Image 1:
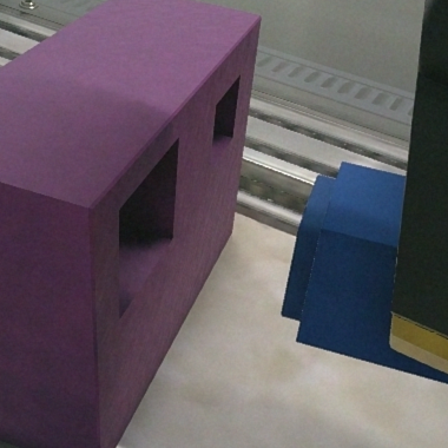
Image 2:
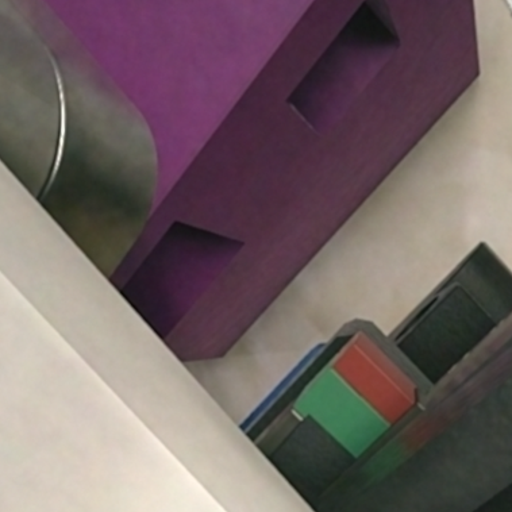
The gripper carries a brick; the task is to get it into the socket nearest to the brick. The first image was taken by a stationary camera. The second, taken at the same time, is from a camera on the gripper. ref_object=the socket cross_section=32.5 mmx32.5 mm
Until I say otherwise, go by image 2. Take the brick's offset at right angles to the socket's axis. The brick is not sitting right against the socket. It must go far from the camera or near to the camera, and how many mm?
Far from the camera, by 4 mm.

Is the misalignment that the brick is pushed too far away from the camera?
No

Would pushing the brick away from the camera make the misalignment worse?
No

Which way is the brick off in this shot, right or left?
It's off to the right.

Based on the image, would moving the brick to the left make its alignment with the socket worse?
No

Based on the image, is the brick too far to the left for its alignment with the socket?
No
